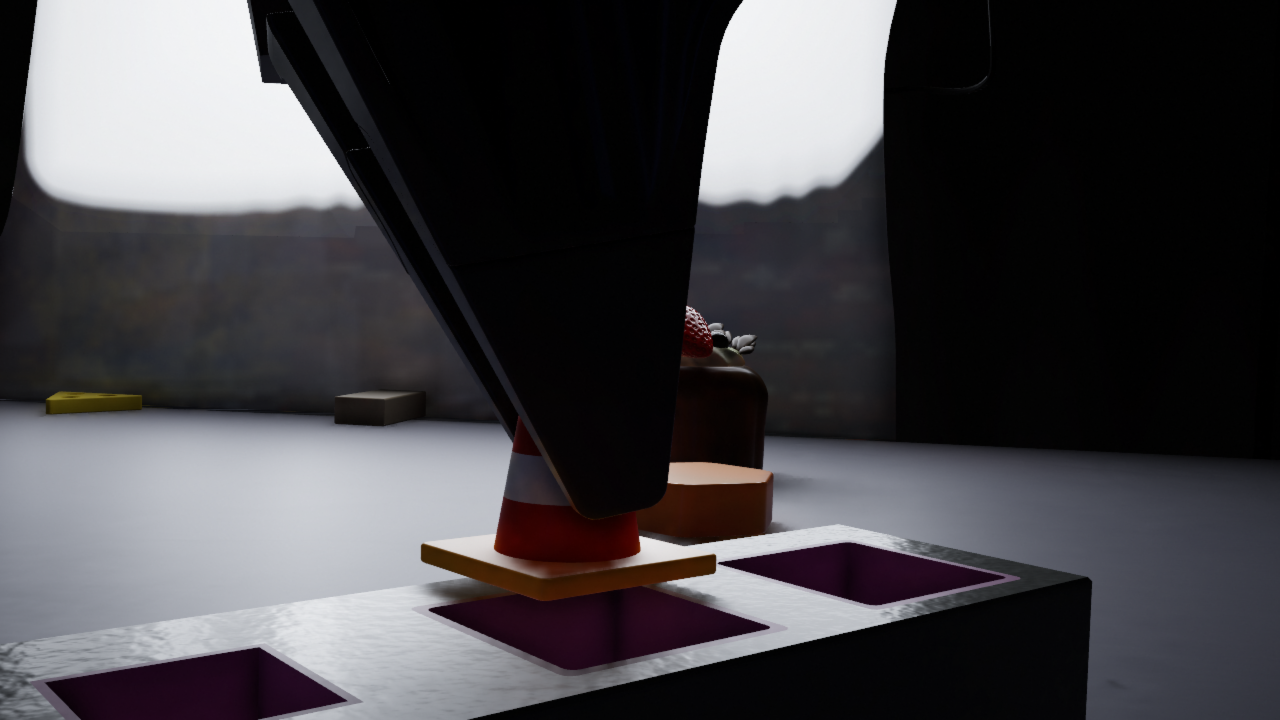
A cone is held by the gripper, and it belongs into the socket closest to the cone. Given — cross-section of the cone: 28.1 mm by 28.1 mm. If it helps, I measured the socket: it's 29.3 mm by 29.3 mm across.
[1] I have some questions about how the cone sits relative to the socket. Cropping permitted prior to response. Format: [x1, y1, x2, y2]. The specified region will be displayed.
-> [90, 50, 760, 720]
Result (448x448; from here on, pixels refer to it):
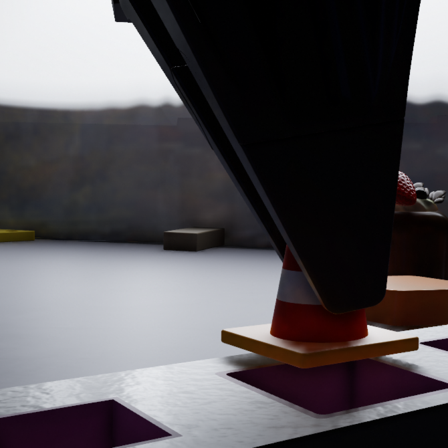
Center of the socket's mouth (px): (339, 379)
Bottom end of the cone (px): (319, 346)
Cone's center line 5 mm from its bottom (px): (319, 320)
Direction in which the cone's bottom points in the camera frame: [-0.02, 1.00, 0.03]
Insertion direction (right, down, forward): [-0.03, 1.00, 0.05]
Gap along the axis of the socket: 2.3 mm
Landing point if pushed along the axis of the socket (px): (318, 358)

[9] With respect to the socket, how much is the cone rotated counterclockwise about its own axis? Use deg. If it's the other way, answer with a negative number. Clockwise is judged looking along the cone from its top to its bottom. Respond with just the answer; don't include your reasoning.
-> 1

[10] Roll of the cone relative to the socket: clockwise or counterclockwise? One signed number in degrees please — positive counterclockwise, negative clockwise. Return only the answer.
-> 1

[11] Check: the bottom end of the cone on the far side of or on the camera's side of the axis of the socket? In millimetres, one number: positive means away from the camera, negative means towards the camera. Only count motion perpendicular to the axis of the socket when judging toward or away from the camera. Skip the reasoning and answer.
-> 15.9

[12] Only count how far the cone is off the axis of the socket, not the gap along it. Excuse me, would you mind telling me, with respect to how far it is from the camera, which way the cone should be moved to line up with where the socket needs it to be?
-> Nearer the camera

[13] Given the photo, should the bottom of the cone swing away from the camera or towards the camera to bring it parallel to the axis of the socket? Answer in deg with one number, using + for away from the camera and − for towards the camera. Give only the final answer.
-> 1
